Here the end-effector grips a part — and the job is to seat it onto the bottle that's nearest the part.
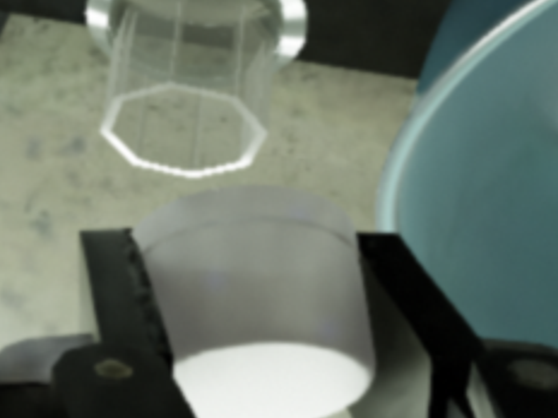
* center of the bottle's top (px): (182, 132)
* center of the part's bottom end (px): (239, 244)
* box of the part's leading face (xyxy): [125, 183, 354, 296]
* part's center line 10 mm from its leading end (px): (247, 314)
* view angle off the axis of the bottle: 56.6°
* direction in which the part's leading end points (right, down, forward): [0.01, -0.80, 0.60]

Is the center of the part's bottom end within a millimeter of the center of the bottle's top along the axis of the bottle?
no
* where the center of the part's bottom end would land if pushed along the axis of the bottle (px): (249, 115)

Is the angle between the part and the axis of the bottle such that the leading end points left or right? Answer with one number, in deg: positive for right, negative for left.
-9.7

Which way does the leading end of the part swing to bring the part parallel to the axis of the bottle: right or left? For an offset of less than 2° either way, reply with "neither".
right

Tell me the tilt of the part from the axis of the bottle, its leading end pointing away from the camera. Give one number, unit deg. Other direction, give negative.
1.3

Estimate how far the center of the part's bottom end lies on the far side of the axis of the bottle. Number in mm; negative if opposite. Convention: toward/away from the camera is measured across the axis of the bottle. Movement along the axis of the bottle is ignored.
-5.8
